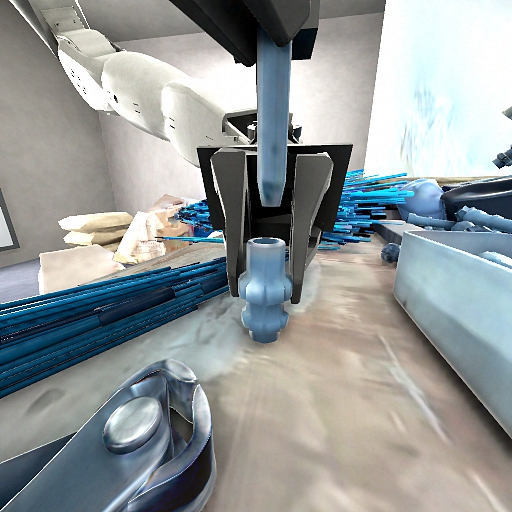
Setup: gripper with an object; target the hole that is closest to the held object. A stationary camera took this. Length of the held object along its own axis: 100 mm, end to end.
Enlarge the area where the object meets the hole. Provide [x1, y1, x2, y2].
[130, 100, 320, 290]
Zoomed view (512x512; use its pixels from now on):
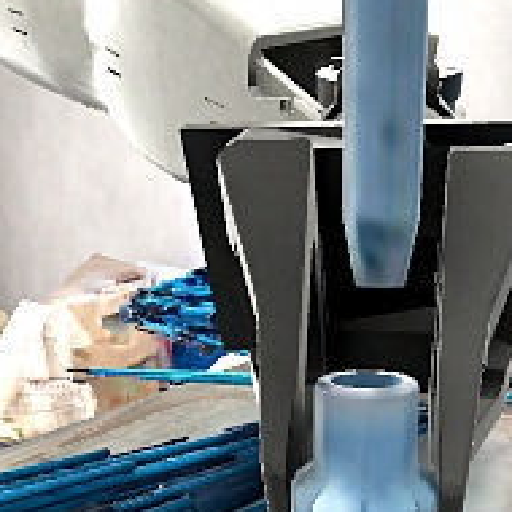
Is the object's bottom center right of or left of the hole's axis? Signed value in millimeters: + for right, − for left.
1.7
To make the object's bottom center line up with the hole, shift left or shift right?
Left
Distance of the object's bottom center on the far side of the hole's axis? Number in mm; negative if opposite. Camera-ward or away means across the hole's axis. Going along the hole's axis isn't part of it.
1.6
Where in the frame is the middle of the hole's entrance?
[366, 380]
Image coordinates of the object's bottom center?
[379, 286]
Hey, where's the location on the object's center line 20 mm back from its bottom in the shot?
[383, 129]
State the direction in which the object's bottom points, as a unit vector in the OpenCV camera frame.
[-0.01, 0.96, 0.27]
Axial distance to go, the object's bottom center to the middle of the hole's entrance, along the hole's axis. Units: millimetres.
13.2 mm
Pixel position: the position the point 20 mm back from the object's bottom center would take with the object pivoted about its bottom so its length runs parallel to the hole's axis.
[382, 128]
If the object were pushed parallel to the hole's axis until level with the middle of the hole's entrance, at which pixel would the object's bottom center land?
[378, 378]
